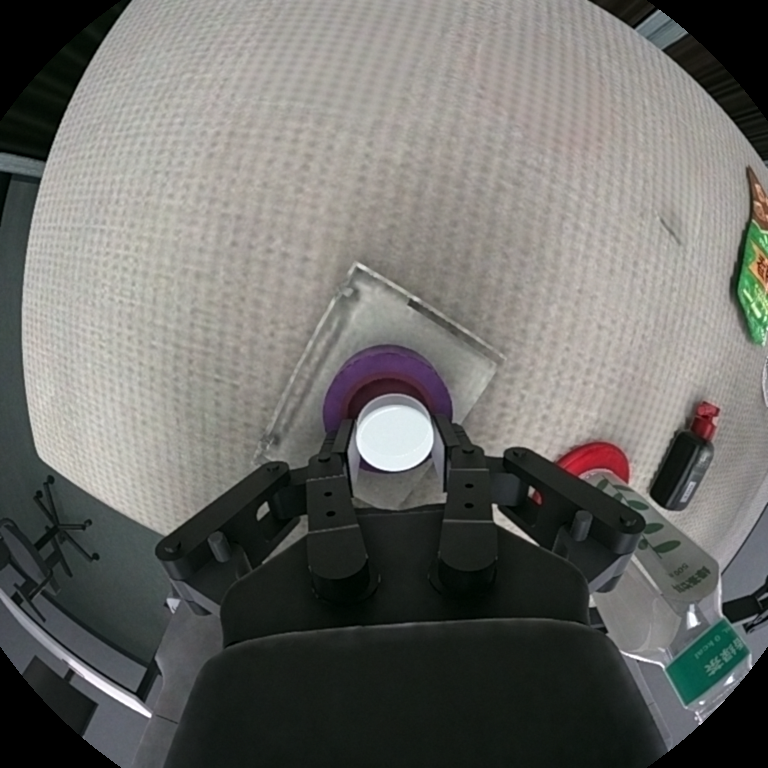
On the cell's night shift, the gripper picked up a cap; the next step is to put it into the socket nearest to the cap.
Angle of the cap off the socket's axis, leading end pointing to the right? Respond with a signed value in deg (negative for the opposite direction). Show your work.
Leading end at (394, 427)
10 mm back along its center line: (394, 437)
If it were straight, that would be at (394, 435)
The difference has a component of 0.0 px to the right
At about 2.1 px/mm, that's 0.0 / 2.1 = 0.0 mm
Its tail end leans asin(0.0 / 10) = 0° that way
=> 0

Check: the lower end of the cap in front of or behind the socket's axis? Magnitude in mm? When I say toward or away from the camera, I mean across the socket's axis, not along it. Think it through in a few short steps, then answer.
Leading end at (394, 427), socket at (387, 418)
Gap along the axis ≈ 4.2 mm
Pushed straight in, it lands at (393, 424)
Its miss has a component of 6.1 px away from the viewer
Scale that way ≈ 1.78 px/mm
Offset = 6.1 / 1.78 = 3.4 mm
=> Behind, 3.4 mm

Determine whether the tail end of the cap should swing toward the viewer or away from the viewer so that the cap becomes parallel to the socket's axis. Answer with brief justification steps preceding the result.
Leading end at (394, 427)
10 mm back along its center line: (394, 437)
If it were straight, that would be at (394, 435)
The difference has a component of 2.1 px away from the viewer
At about 1.88 px/mm, that's 2.1 / 1.88 = 1.1 mm
Its tail end leans asin(1.1 / 10) = 6° that way, so its leading end points toward the viewer
=> Toward

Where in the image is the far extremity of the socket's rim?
(390, 455)

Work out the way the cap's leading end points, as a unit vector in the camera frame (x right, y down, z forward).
[-0.01, -0.38, 0.92]

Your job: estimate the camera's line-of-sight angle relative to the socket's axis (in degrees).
22°

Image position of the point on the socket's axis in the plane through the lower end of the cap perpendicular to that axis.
(388, 421)
